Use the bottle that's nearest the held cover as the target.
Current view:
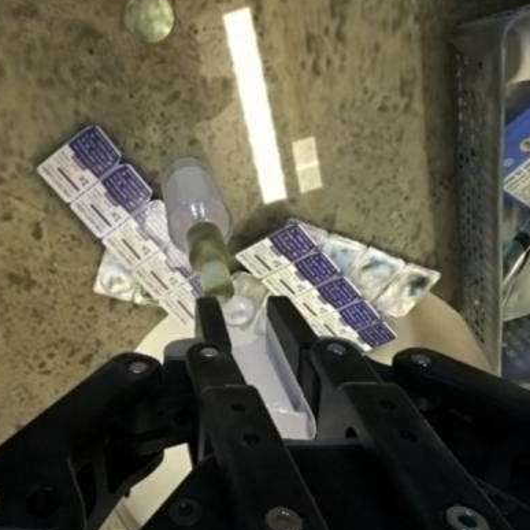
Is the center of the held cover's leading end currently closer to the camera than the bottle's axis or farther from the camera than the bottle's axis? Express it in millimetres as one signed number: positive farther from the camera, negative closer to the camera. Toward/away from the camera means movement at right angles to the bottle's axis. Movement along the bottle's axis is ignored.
1.8

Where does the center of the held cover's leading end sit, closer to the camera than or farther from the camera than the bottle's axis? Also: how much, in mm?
farther, 1.8 mm

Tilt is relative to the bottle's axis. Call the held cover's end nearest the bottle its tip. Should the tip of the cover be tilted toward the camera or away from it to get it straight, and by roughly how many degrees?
Toward the camera, 5°

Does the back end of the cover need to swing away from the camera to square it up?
Yes
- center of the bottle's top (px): (219, 293)
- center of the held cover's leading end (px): (236, 321)
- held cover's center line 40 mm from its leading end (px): (264, 396)
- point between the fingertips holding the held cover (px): (240, 323)
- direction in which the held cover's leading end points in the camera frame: [-0.04, -0.35, 0.94]
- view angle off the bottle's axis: 34°

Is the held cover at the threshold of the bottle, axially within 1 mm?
no
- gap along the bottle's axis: 17.4 mm
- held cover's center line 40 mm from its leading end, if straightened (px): (263, 406)
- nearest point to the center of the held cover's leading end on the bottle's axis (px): (227, 320)
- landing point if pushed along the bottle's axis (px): (228, 295)
